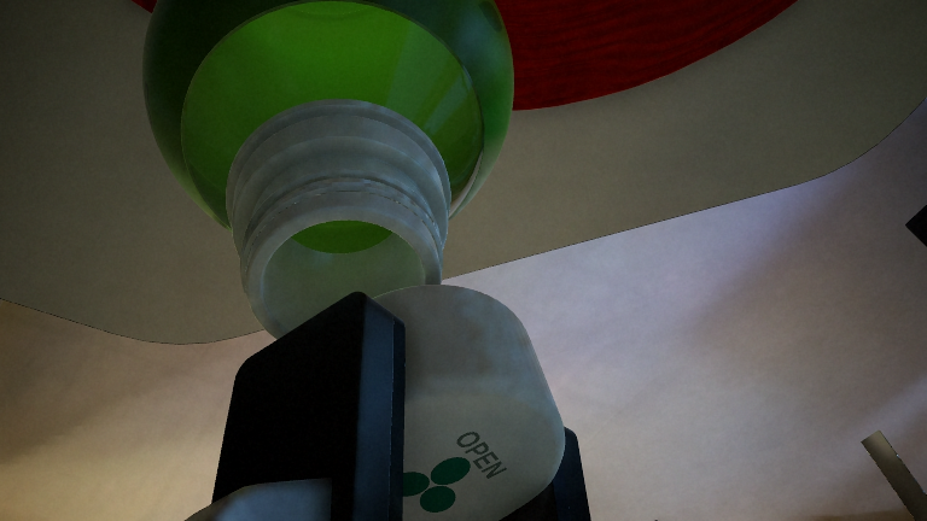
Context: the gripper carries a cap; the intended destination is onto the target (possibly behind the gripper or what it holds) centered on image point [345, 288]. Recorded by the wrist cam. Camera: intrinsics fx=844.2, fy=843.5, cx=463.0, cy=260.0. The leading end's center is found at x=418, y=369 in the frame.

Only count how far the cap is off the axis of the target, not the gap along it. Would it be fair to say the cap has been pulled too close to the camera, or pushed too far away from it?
pushed
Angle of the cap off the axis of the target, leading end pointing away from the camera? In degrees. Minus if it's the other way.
-1.1
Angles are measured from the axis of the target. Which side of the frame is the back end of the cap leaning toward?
Right
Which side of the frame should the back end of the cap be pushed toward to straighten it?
Left
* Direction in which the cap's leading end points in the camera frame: [-0.21, -0.60, 0.77]
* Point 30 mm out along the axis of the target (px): x=355, y=474
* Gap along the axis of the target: 6 mm
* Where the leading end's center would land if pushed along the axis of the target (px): x=414, y=340
